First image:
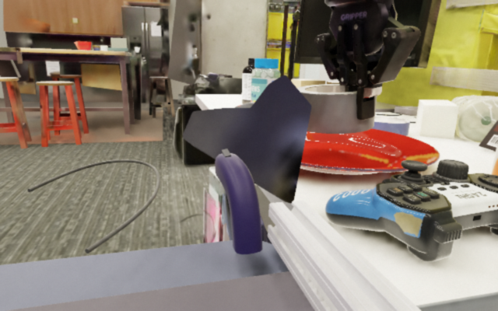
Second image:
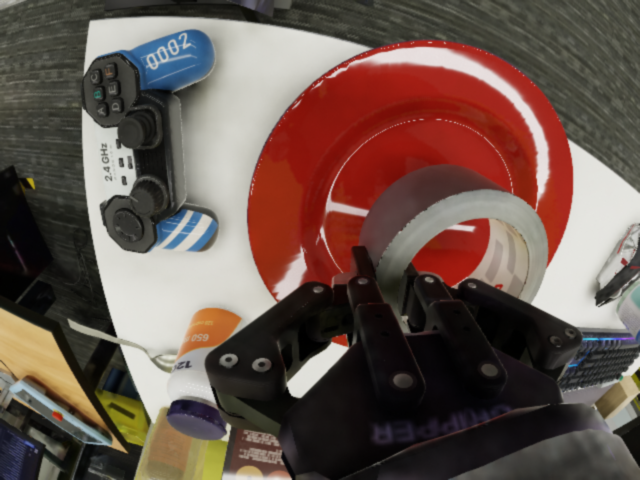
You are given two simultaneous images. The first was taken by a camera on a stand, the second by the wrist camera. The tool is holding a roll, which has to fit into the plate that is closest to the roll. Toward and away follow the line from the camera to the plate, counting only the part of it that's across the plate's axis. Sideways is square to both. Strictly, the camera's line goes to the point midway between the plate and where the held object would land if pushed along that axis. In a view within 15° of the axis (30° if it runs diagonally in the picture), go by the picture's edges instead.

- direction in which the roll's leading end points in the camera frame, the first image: [0.05, 0.95, 0.31]
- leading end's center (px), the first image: x=332, y=124
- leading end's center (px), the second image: x=438, y=244
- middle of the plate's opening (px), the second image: x=432, y=237
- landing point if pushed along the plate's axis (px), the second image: x=427, y=226
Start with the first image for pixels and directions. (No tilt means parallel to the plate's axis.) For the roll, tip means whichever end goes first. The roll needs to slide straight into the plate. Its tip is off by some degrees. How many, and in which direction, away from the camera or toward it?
3.6 degrees, away from the camera.
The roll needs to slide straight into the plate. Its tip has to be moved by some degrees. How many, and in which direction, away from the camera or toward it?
3.6 degrees, toward the camera.
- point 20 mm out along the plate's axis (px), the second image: x=442, y=252
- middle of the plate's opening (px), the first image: x=333, y=140
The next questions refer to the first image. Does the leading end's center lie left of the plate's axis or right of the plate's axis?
left
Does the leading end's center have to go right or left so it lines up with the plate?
right
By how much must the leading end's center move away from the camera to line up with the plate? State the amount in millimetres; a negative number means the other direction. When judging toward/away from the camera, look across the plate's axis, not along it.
10.3
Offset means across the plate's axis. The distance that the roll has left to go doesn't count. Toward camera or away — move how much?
10.3 mm away from the camera.
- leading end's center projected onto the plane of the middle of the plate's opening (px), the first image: x=331, y=141
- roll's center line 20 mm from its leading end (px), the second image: x=450, y=259
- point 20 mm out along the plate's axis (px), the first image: x=334, y=125
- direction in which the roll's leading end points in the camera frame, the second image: [-0.01, -0.44, 0.90]
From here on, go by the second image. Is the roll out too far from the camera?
No
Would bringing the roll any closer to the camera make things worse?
Yes
